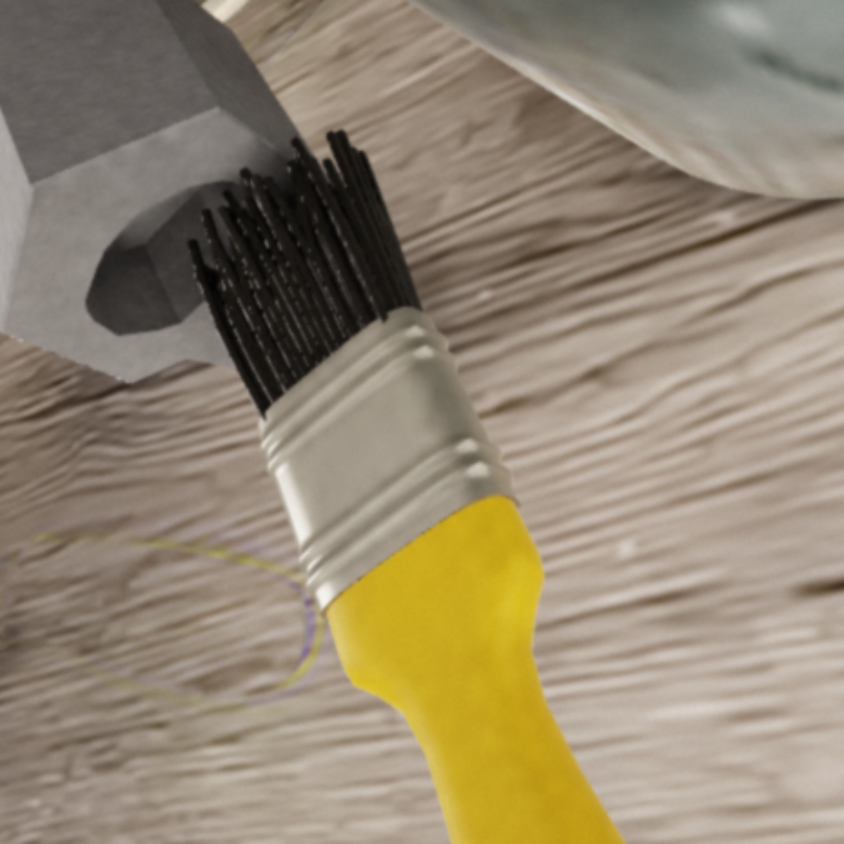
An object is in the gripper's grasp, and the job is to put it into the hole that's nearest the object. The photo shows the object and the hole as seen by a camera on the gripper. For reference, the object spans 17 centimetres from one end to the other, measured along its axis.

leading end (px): (272, 201)
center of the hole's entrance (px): (171, 260)
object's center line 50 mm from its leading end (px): (395, 506)
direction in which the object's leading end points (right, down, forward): [-0.30, -0.73, 0.61]
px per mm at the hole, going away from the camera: 4.9
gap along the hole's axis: 1.4 mm
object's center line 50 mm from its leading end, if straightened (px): (440, 483)
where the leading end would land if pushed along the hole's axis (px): (269, 195)
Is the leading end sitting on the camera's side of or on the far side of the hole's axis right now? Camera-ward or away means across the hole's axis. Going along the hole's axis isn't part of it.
camera's side
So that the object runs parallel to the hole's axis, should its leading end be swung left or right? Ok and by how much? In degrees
left, 6°
